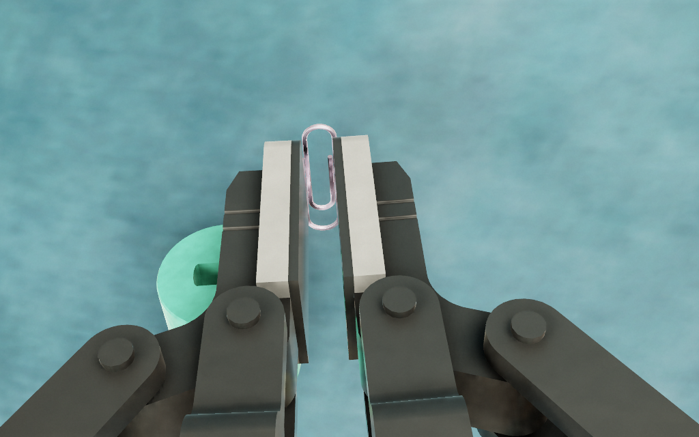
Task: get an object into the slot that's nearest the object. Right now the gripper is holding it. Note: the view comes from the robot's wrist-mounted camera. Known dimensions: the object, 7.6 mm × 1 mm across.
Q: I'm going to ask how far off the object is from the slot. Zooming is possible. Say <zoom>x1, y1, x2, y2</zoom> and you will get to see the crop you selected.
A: <zoom>150, 0, 500, 350</zoom>
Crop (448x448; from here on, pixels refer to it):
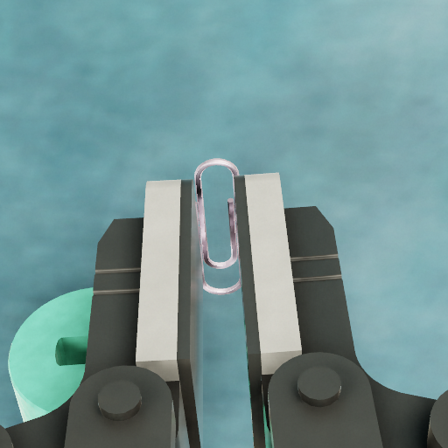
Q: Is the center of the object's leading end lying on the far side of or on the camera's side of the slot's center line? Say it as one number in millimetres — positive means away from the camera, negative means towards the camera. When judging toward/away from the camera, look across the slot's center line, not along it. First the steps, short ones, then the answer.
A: Leading end at (223, 293), slot at (94, 349)
Gap along the axis ≈ 1.4 mm
Pushed straight in, it lands at (223, 299)
Its miss has a component of 32.5 px away from the camera
Scale that way ≈ 4.64 px/mm
Offset = 32.5 / 4.64 = 7.0 mm
Final answer: 7.0
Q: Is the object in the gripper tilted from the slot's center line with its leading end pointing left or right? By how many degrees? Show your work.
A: Leading end at (223, 293)
20 mm back along its center line: (215, 204)
If it were straight, that would be at (218, 204)
The difference has a component of 2.3 px left
At about 6.64 px/mm, that's 2.3 / 6.64 = 0.3 mm
Its rear end leans asin(0.3 / 20) = 1° that way, so its leading end points right
Final answer: 1° right
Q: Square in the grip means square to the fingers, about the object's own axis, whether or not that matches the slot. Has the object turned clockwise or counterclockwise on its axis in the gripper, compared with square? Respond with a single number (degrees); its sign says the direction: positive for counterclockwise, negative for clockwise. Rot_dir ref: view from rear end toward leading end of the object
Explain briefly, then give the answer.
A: Across its leading end, its midline runs from (205, 295) to (241, 292)
Square in the fingers, that would run from (205, 294) to (241, 292)
So it's rolled about 1° counterclockwise
Final answer: 1
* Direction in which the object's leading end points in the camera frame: [0.04, 0.68, 0.73]
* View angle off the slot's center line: 40°
